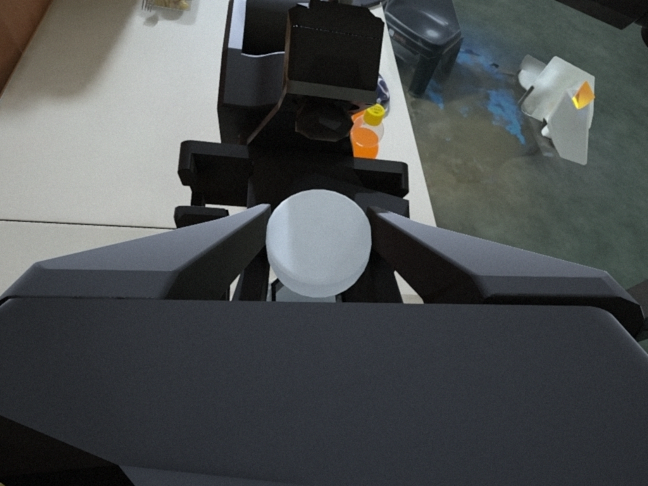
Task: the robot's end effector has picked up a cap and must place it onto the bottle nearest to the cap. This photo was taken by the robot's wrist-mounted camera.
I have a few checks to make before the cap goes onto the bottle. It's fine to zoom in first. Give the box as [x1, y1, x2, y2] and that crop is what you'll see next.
[230, 140, 430, 340]
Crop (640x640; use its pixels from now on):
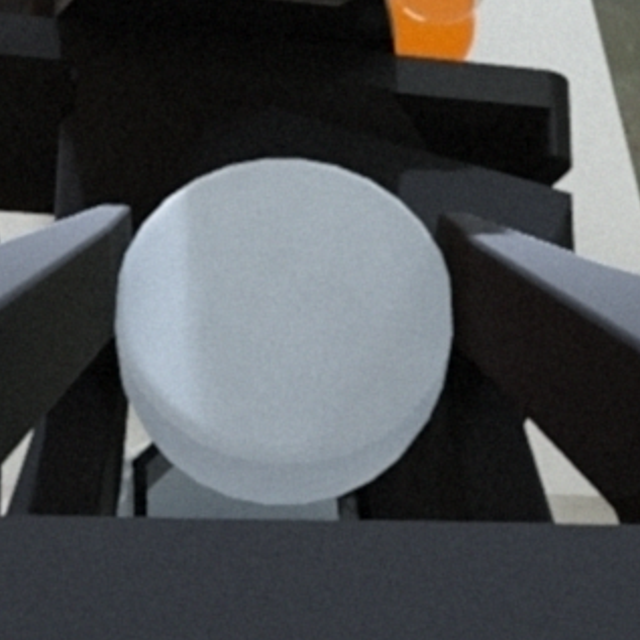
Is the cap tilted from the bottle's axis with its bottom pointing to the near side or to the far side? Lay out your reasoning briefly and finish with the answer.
Bottom at [282, 354]
10 mm back along its center line: [284, 307]
If it were straight, that would be at [302, 298]
The difference has a component of 13.8 px to the near side
At about 9.46 px/mm, that's 13.8 / 9.46 = 1.5 mm
Its tail end leans asin(1.5 / 10) = 9° that way, so its bottom points to the far side
So: far side
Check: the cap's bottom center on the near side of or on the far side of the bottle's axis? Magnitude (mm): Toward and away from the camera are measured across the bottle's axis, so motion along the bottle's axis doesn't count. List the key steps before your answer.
Bottom at [282, 354], bottle at [253, 504]
Gap along the axis ≈ 10.1 mm
Pushed straight on, it lands at [264, 404]
Its miss has a component of 97.3 px to the far side
Scale that way ≈ 9.04 px/mm
Offset = 97.3 / 9.04 = 10.8 mm
So: far side, 10.8 mm
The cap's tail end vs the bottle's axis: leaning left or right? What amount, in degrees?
left, 7 degrees
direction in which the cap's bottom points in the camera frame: [-0.04, 0.43, 0.90]
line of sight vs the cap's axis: 24 degrees
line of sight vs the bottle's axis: 25 degrees
